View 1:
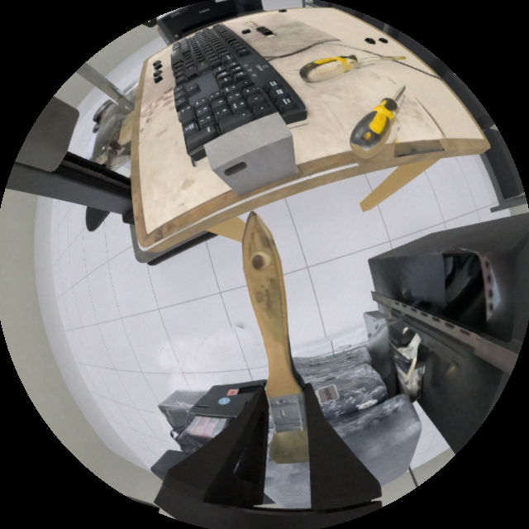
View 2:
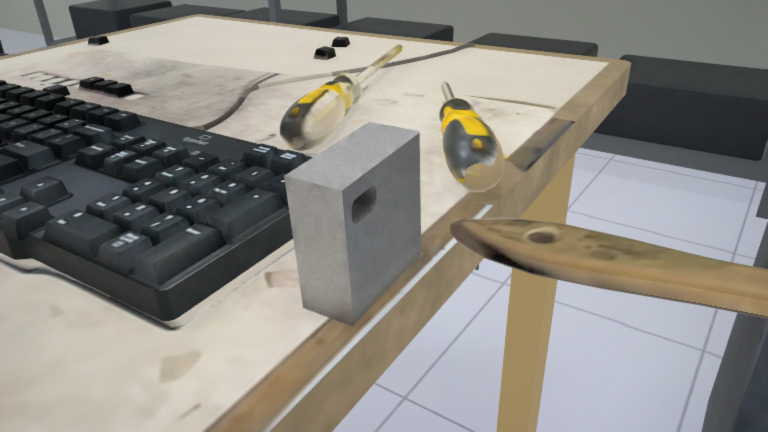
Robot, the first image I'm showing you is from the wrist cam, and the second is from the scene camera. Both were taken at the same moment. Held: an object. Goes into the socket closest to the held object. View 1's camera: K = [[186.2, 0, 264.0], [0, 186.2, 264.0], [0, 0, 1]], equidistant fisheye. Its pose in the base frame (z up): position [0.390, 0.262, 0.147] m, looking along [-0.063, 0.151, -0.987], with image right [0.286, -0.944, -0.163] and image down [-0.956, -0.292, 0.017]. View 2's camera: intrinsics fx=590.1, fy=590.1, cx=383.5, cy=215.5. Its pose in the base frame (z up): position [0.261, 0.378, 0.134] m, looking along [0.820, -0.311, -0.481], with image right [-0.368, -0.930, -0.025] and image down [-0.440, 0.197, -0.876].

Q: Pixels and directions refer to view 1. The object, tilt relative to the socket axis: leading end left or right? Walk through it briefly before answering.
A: Leading end at (252, 212)
50 mm back along its center line: (267, 290)
If it were straight, that would be at (280, 286)
The difference has a component of 13.5 px left
At about 1.69 px/mm, that's 13.5 / 1.69 = 8.0 mm
Its rear end leans asin(8.0 / 50) = 9° that way, so its leading end points right
Answer: Right

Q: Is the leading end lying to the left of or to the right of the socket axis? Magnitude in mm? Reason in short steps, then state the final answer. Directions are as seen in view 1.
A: Leading end at (252, 212), socket at (235, 169)
Gap along the axis ≈ 34.7 mm
Pushed straight in, it lands at (236, 169)
Its miss has a component of 0.5 px right
Scale that way ≈ 1.45 px/mm
Offset = 0.5 / 1.45 = 0.3 mm
Answer: Right, 0.3 mm

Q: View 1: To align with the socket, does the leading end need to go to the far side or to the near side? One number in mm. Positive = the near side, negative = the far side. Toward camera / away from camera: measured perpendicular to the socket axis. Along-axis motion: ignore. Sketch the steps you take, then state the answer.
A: View 1: leading end at (252, 212), socket at (235, 169)
View 2: leading end at (452, 228), socket at (364, 204)
Let g be the gap along the axis, d the offset away from view 1's camera, and s the offset to the right in view 1
s ≈ 0.3 mm
In view 1 it looks 29.3 mm out along the axis: 0.84 g + 0.54 d = 29.3
In view 2 it looks 0.2 mm across the axis (down is positive): 0.9 d - 0.43 s = 0.2
Solving: g = 34.6 mm, d = 0.4 mm
Answer: +0.4

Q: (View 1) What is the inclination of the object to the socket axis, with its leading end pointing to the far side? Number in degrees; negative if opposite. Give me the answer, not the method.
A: +8
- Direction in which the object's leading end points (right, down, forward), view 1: [-0.18, -0.97, 0.18]
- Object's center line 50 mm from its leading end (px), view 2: (600, 256)
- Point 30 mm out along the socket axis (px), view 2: (439, 224)
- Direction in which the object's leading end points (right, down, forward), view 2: [-0.76, -0.14, 0.63]
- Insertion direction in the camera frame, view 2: [-0.86, -0.23, 0.46]
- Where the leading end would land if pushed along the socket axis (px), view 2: (364, 205)

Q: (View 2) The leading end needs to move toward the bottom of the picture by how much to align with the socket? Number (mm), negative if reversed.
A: -0.2
